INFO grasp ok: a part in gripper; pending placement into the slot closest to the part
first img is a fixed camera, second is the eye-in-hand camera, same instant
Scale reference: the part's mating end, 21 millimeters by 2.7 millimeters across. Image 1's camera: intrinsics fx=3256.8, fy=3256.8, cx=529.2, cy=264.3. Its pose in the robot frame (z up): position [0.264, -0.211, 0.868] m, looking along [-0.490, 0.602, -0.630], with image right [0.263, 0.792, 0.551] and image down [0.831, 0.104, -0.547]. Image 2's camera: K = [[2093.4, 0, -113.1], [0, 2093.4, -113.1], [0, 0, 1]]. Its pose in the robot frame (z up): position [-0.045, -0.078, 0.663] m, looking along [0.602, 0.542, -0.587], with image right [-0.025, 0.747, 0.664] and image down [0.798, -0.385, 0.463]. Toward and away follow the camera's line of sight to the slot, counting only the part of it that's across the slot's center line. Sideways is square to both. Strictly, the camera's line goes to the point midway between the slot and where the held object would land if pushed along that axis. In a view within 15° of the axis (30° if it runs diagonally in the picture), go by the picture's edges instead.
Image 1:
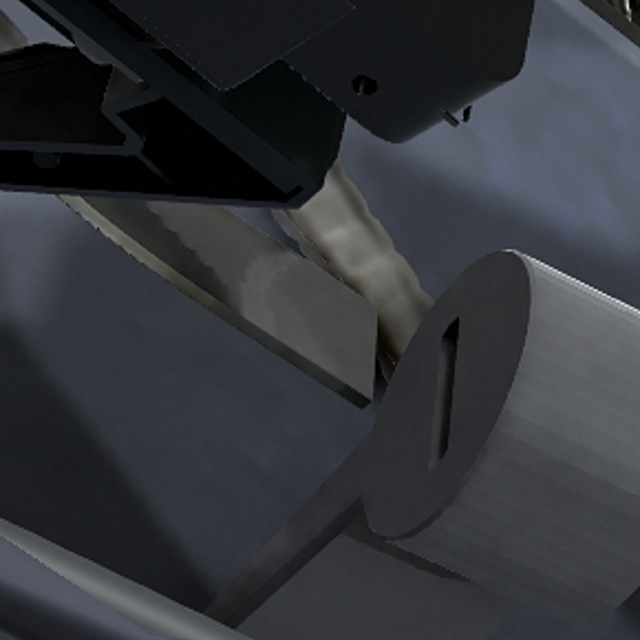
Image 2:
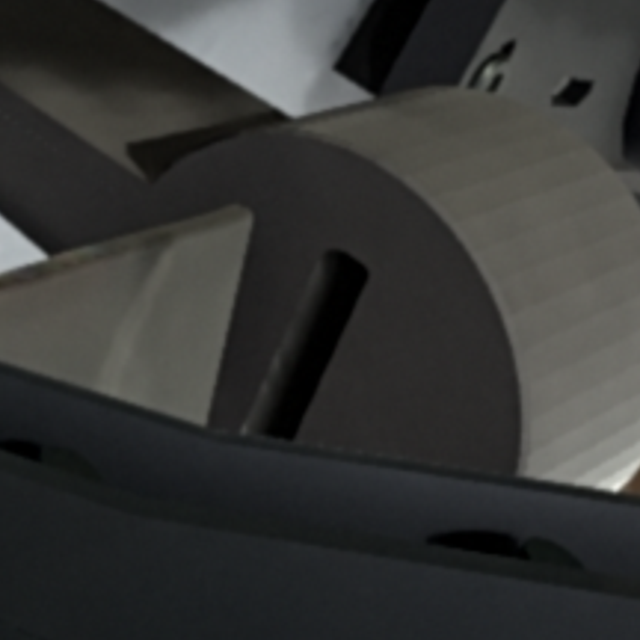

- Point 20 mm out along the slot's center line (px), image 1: (301, 324)
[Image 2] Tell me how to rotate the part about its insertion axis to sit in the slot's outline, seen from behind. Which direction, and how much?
Clockwise, 13 degrees
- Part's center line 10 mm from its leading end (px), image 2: (146, 363)
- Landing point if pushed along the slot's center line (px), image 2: (276, 312)
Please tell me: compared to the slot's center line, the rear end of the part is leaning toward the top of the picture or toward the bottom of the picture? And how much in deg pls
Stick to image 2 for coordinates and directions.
Down, 1°
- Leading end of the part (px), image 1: (374, 359)
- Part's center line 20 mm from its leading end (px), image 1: (236, 281)
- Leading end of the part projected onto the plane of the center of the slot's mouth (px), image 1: (431, 386)
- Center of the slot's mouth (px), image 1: (444, 392)
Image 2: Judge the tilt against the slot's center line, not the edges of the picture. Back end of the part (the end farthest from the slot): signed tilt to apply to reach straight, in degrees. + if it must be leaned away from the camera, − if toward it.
4°
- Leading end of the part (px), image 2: (217, 334)
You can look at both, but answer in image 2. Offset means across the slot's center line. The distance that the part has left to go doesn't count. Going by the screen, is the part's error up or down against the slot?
The error is up on the screen.
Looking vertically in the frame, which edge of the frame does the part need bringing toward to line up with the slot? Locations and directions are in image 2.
The bottom edge
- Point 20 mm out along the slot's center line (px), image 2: (142, 437)
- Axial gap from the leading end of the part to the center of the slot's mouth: 8 mm
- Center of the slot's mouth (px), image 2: (295, 374)
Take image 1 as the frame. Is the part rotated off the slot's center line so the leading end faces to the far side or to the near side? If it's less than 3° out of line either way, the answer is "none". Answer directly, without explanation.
none
